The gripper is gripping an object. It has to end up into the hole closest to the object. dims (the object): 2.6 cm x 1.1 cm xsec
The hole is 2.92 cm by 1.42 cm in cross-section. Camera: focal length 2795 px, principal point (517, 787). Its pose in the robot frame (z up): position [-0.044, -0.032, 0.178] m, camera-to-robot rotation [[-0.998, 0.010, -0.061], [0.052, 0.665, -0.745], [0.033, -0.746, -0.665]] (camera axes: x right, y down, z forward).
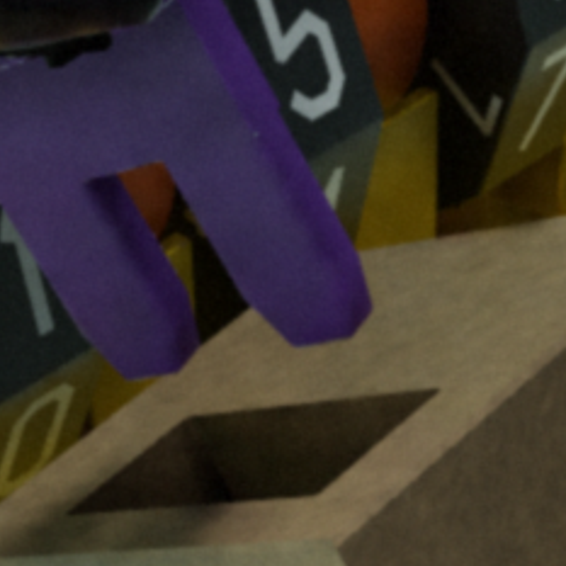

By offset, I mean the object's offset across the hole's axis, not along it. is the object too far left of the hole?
no
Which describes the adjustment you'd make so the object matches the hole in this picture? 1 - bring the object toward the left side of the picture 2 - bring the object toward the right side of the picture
1
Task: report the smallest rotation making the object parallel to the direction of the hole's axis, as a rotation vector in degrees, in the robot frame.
[5, -2, -3]
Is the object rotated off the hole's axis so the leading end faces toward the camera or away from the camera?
away
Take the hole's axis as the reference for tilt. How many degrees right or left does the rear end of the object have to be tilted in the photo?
3° right.
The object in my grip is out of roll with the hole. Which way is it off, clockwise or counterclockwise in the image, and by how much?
Counterclockwise, by 9°.
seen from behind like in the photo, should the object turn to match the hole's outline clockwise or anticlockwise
clockwise
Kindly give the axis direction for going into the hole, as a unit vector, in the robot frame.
[-0.43, 0.24, -0.87]
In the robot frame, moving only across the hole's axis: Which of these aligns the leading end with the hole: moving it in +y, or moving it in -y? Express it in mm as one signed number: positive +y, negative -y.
6
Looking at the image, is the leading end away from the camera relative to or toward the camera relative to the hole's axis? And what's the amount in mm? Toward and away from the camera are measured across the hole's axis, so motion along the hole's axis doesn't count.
5 mm away
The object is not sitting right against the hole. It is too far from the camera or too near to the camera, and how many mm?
Too far from the camera, by 5 mm.
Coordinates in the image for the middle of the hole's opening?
(247, 453)
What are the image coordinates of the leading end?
(248, 351)
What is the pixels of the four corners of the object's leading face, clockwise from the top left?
(146, 359), (385, 310), (359, 342), (119, 389)
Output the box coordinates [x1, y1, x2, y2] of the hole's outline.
[62, 387, 444, 515]
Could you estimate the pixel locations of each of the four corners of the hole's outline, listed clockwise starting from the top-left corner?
(62, 515), (187, 416), (444, 387), (316, 496)
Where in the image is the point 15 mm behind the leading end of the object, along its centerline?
(144, 175)
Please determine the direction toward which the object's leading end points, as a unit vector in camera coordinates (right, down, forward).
[0.44, 0.74, 0.51]
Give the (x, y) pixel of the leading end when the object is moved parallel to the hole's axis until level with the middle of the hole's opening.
(280, 412)
